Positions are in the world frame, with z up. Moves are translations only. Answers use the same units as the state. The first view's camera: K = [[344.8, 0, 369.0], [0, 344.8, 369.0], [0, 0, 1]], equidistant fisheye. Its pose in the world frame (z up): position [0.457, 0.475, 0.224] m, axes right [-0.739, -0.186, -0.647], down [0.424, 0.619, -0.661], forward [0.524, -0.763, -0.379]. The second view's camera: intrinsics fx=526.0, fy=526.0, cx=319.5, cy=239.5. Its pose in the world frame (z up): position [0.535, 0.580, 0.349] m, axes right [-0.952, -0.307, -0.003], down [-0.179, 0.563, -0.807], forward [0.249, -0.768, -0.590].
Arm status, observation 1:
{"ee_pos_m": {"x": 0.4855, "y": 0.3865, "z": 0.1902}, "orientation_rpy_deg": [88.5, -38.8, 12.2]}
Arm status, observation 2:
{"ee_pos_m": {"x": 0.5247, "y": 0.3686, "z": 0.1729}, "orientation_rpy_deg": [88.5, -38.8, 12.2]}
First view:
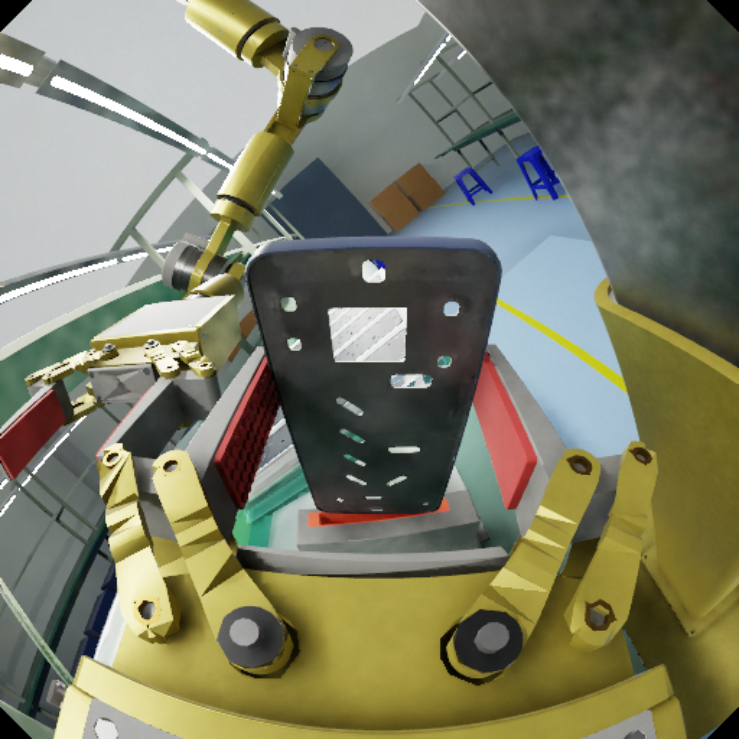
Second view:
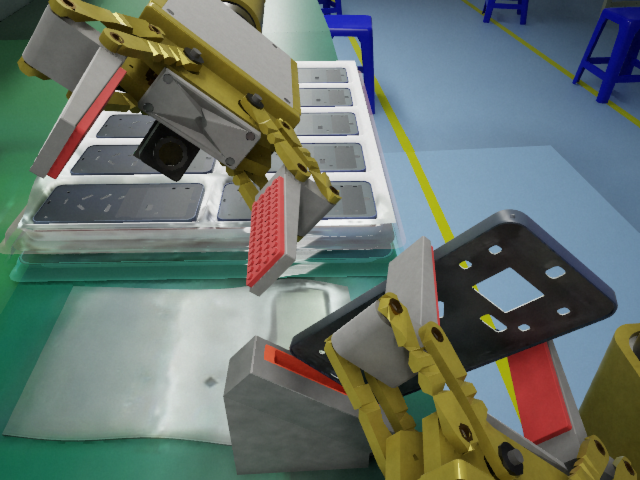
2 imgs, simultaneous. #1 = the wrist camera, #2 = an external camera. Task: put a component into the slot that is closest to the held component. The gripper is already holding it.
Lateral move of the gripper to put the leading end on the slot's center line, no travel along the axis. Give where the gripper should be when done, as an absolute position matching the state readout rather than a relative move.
{"x": 0.5250, "y": 0.3666, "z": 0.1729}

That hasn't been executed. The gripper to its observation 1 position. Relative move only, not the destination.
{"x": -0.0392, "y": 0.0179, "z": 0.0173}
